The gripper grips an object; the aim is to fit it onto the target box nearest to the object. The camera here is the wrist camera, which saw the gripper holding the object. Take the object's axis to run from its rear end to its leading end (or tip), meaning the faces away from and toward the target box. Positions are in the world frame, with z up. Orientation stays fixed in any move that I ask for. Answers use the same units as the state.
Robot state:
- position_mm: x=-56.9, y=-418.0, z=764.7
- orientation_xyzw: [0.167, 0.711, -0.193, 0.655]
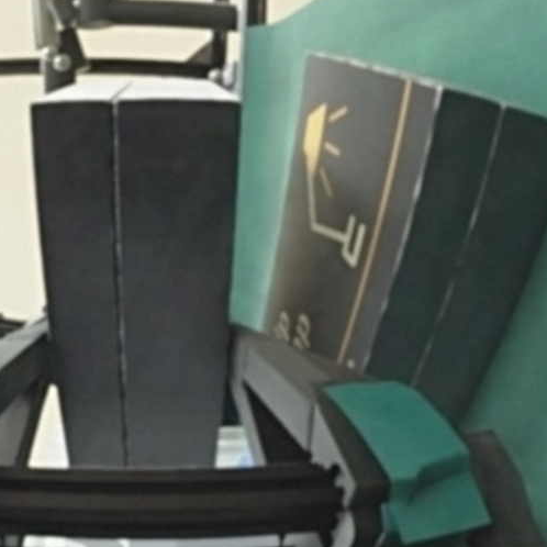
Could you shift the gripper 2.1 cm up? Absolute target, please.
x=-56.9, y=-418.0, z=785.7

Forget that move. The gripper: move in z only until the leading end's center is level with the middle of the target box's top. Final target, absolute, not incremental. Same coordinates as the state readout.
x=-56.9, y=-418.0, z=733.0
